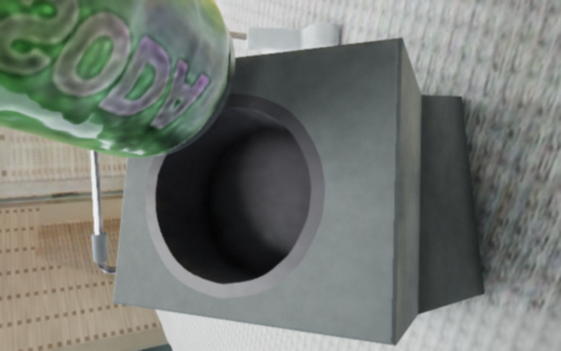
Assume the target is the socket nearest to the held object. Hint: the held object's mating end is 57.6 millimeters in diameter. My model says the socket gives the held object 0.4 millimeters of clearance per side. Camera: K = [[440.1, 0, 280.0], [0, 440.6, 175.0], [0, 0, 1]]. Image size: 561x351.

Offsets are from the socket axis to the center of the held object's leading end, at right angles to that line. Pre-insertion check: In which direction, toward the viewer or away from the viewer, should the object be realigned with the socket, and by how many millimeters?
Toward the viewer, 26.5 mm
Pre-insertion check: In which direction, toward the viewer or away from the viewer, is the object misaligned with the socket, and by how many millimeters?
Away from the viewer, 26.5 mm
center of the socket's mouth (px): (226, 193)
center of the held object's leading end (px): (162, 75)
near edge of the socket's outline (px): (304, 227)
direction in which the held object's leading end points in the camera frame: [0.37, 0.15, 0.92]
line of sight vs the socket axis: 31°
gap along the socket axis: 18.1 mm
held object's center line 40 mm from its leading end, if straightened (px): (53, 16)
